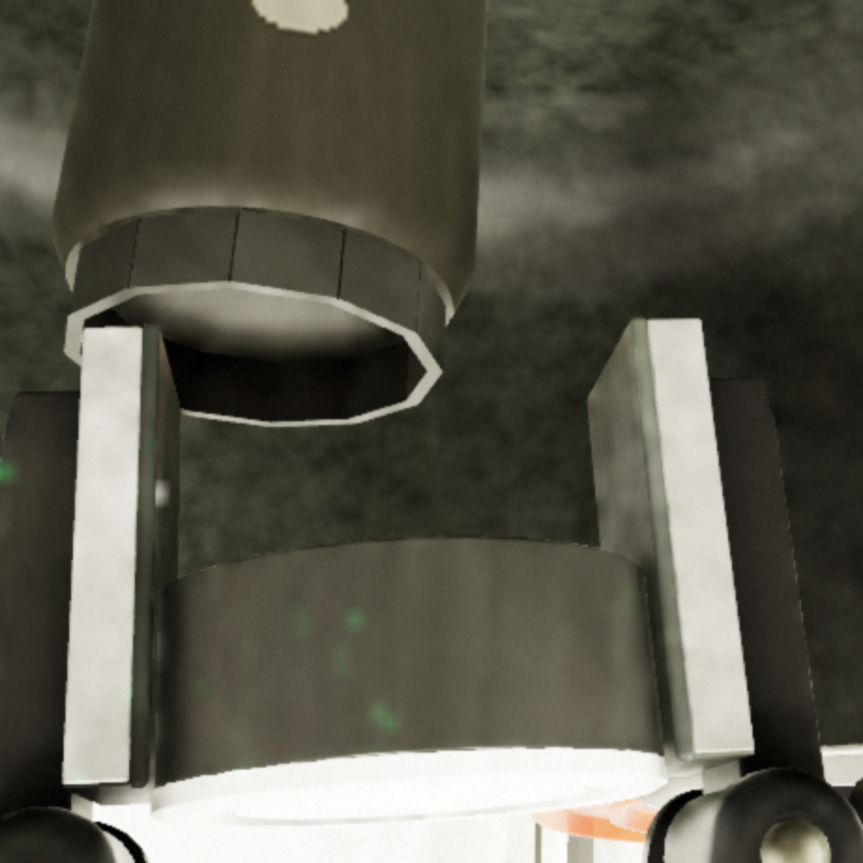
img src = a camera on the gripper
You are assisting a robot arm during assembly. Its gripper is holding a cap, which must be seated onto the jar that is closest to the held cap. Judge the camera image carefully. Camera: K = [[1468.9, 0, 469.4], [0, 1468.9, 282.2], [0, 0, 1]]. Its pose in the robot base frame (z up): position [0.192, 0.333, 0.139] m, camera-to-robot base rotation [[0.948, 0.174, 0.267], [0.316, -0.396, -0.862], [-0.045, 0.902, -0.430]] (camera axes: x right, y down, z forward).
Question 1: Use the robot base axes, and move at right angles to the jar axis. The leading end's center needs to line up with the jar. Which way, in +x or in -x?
-x
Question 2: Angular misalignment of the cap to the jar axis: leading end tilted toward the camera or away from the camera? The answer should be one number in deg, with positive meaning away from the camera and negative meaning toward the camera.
-1.3
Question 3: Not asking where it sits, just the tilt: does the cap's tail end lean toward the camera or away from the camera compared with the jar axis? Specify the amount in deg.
Away, 1.3°
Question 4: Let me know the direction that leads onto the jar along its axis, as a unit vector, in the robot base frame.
[0.00, 0.00, -1.00]
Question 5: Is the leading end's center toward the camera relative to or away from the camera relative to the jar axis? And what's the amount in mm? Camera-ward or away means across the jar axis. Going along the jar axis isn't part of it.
Toward, 7 mm
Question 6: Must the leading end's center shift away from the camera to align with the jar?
Yes
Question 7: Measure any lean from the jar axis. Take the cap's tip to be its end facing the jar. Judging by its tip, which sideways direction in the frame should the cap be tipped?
Right
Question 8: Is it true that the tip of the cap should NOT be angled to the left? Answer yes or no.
yes
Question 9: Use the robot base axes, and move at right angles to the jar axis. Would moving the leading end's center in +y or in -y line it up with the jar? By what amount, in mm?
-y, 10 mm
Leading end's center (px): [401, 595]
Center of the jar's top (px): [253, 362]
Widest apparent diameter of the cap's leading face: 492 px
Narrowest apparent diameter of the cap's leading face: 102 px
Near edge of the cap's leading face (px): [424, 535]
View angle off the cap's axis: 78.4°
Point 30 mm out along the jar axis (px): [215, 685]
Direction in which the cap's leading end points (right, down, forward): [-0.07, -0.92, 0.40]
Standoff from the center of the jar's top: 23 mm
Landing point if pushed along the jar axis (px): [417, 348]
